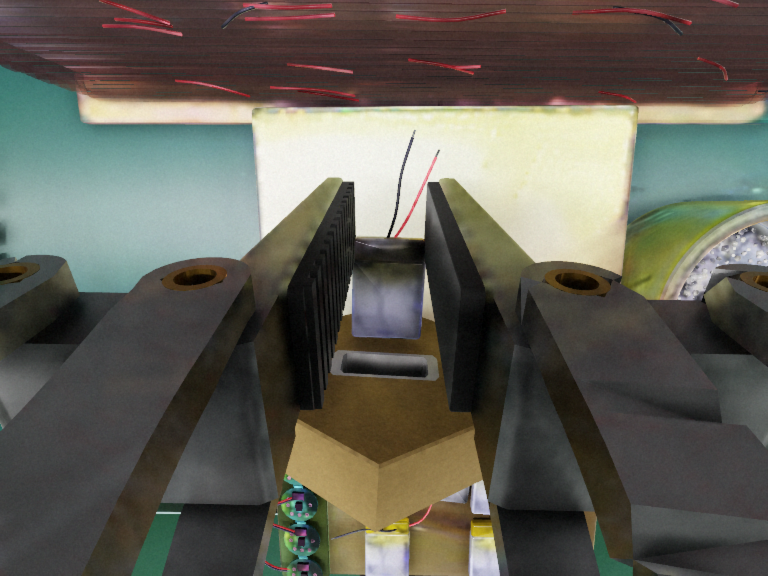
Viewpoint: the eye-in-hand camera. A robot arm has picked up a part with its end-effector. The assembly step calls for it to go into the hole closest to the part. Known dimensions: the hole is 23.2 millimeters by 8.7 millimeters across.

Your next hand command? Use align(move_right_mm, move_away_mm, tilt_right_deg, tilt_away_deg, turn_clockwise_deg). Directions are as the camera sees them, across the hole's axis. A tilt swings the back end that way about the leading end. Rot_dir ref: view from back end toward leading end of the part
align(0.0, -11.5, 1, -9, 1)
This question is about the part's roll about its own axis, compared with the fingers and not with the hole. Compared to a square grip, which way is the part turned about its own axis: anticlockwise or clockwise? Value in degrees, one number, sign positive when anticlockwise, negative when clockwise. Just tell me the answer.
0
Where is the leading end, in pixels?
(386, 335)
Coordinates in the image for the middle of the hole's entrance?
(384, 364)
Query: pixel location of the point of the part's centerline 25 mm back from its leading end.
(389, 252)
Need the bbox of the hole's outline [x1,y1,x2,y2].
[339, 352, 428, 377]
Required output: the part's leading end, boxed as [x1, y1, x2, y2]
[351, 330, 420, 340]
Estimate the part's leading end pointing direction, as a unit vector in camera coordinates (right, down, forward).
[-0.04, 0.94, 0.33]
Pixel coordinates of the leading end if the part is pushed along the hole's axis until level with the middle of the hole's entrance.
(385, 340)
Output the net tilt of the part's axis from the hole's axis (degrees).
9
